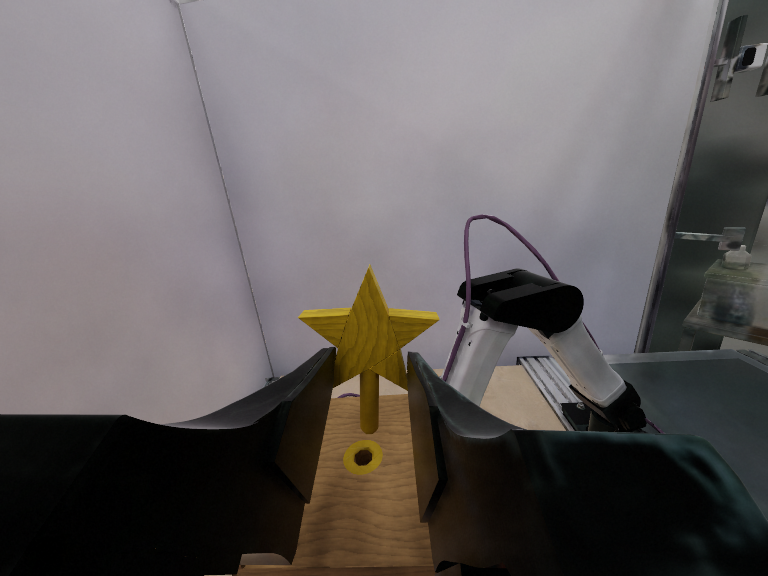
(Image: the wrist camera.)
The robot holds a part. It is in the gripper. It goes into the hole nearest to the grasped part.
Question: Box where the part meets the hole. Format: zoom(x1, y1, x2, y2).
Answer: zoom(310, 370, 450, 510)
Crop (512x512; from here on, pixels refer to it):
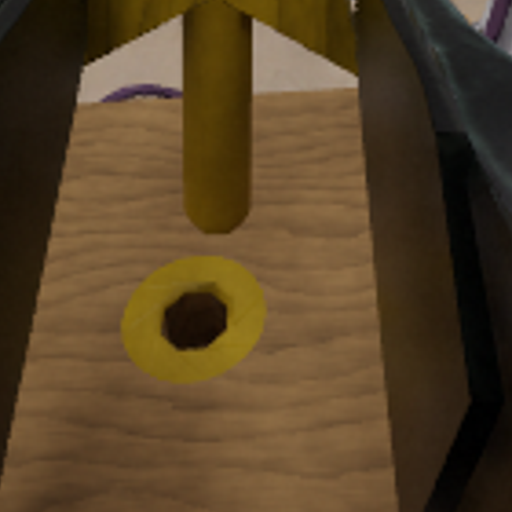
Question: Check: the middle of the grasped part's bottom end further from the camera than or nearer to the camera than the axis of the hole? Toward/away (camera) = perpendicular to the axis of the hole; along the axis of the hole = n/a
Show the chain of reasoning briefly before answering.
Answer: Lower end at (217, 217), hole at (194, 315)
Gap along the axis ≈ 26.0 mm
Pushed straight in, it lands at (235, 345)
Its miss has a component of 38.6 px nearer to the camera
Scale that way ≈ 5.34 px/mm
Offset = 38.6 / 5.34 = 7.2 mm
So: nearer
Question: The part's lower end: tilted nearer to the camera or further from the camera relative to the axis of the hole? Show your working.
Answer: Lower end at (217, 217)
30 mm back along its center line: (217, 43)
If it were straight, that would be at (194, 52)
The difference has a component of 5.4 px further from the camera
At about 4.31 px/mm, that's 5.4 / 4.31 = 1.3 mm
Its top leans asin(1.3 / 30) = 2° that way, so its lower end points nearer to the camera
So: nearer
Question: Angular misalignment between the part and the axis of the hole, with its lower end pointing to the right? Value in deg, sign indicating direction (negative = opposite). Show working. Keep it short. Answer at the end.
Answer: Lower end at (217, 217)
30 mm back along its center line: (217, 43)
If it were straight, that would be at (194, 52)
The difference has a component of 24.2 px to the right
At about 6.98 px/mm, that's 24.2 / 6.98 = 3.5 mm
Its top leans asin(3.5 / 30) = 7° that way, so its lower end points to the left
So: -7
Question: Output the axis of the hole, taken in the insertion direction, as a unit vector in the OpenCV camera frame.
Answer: [0.10, 0.94, 0.32]
